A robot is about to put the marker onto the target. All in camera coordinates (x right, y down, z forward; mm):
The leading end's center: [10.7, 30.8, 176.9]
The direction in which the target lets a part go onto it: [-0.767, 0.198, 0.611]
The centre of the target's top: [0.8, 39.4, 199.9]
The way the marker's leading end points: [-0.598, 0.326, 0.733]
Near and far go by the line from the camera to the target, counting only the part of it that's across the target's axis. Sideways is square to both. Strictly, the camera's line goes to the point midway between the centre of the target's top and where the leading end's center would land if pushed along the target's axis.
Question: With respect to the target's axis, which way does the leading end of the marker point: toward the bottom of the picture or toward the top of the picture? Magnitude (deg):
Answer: Down, 7 degrees

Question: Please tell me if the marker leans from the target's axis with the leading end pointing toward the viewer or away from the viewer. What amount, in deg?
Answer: Away, 12 degrees

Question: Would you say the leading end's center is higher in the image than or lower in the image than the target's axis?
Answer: Higher

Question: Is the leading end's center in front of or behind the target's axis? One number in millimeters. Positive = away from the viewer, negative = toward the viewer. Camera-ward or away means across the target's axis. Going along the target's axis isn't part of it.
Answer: -12
